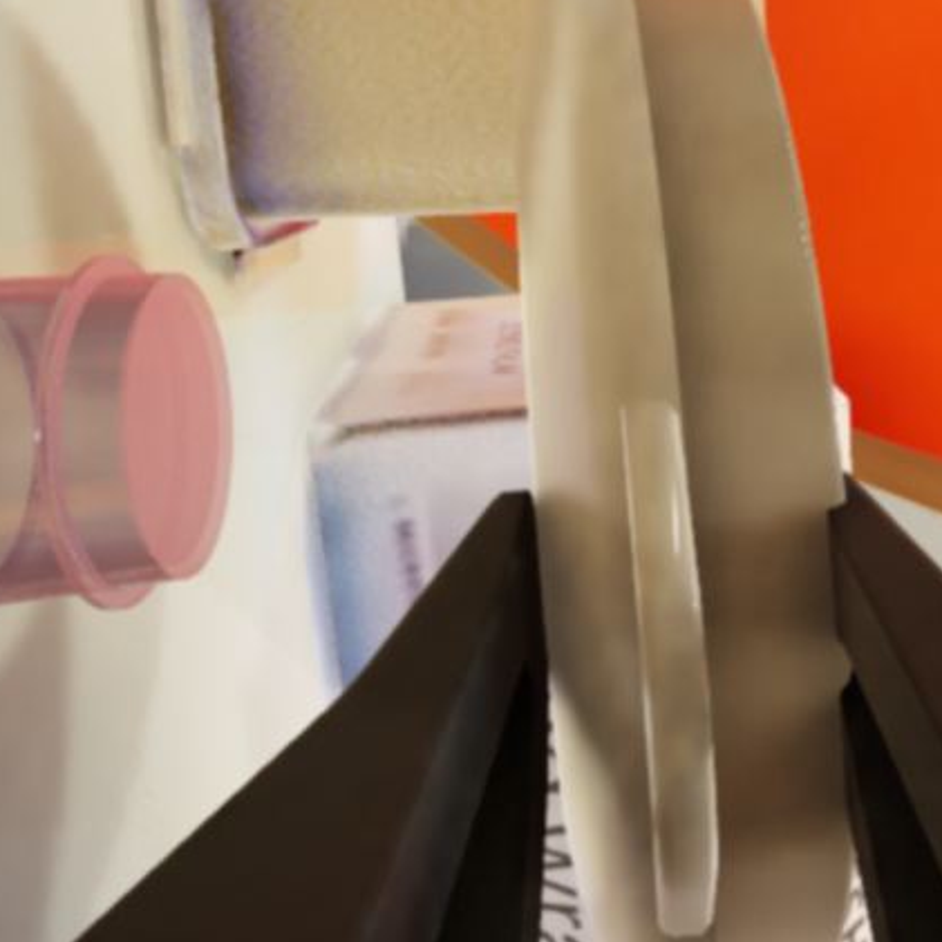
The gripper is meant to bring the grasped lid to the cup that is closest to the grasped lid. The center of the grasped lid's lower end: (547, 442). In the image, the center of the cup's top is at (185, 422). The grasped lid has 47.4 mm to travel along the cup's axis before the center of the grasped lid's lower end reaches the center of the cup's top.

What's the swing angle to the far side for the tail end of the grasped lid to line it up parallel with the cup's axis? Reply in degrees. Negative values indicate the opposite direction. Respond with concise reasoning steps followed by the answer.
If it were straight, the grasped lid would be seen about 87° from end-on
It's seen about 88° from end-on
Its tail end leans 88 - 87 = 1° to the far side, so its leading end points to the near side
=> -1

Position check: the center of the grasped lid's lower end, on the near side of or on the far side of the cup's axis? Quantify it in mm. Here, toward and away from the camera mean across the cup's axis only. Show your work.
Leading end at (547, 442), cup at (185, 422)
Gap along the axis ≈ 47.4 mm
Pushed straight on, it lands at (187, 474)
Its miss has a component of 0.3 px to the near side
Scale that way ≈ 2.66 px/mm
Offset = 0.3 / 2.66 = 0.1 mm
=> 0.1 mm to the near side

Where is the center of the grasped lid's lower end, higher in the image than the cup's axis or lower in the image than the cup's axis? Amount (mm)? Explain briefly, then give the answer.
Leading end at (547, 442), cup at (185, 422)
Gap along the axis ≈ 47.4 mm
Pushed straight on, it lands at (187, 474)
Its miss has a component of 51.1 px toward the bottom of the picture
Scale that way ≈ 7.67 px/mm
Offset = 51.1 / 7.67 = 6.7 mm
=> 6.7 mm lower
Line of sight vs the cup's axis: 71 degrees
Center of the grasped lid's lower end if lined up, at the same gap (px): (543, 392)
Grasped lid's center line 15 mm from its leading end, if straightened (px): (659, 432)
